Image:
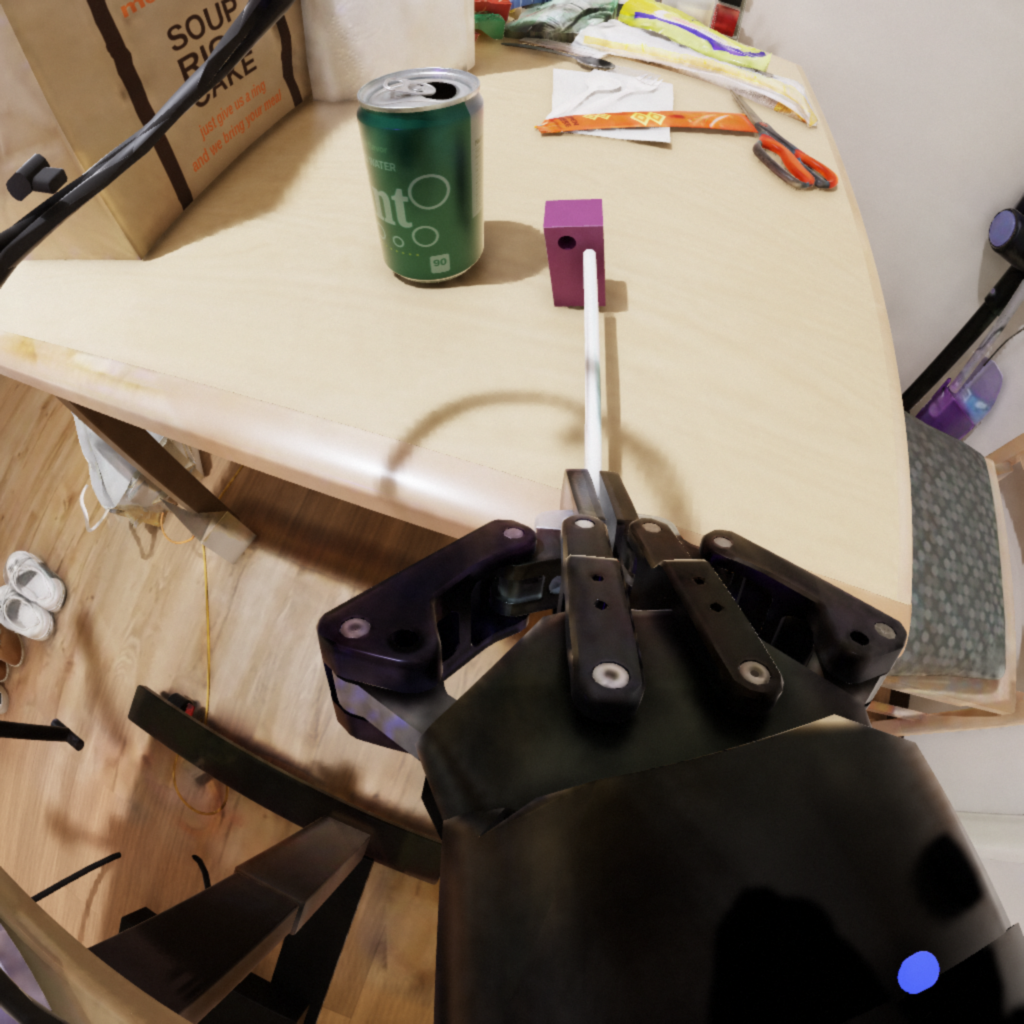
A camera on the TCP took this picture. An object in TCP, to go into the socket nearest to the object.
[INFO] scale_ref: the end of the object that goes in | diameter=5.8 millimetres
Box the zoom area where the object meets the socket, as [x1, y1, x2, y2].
[530, 210, 630, 310]
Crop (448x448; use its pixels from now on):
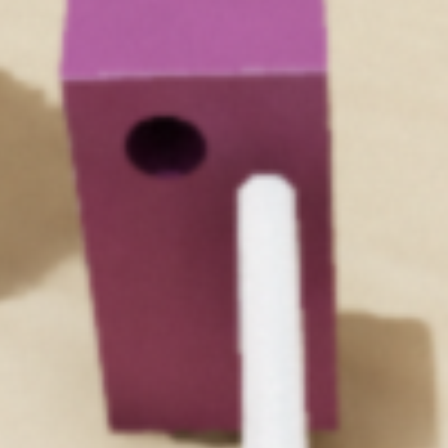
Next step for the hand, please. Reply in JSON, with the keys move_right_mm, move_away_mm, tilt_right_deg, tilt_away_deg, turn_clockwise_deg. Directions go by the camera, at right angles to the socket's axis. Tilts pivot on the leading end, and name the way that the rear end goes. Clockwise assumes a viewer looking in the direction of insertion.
{"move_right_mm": -10.3, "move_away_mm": -3.1, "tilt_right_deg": -1, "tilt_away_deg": 0, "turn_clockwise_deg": 0}
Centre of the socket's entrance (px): (165, 147)
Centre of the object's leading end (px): (266, 197)
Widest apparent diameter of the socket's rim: 82 px
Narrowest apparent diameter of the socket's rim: 61 px
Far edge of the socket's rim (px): (165, 178)
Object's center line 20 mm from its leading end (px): (271, 324)
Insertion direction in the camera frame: [0.09, -0.92, 0.38]
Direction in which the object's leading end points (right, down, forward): [0.07, -0.92, 0.38]
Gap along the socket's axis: 3.9 mm
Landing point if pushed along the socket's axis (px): (266, 174)
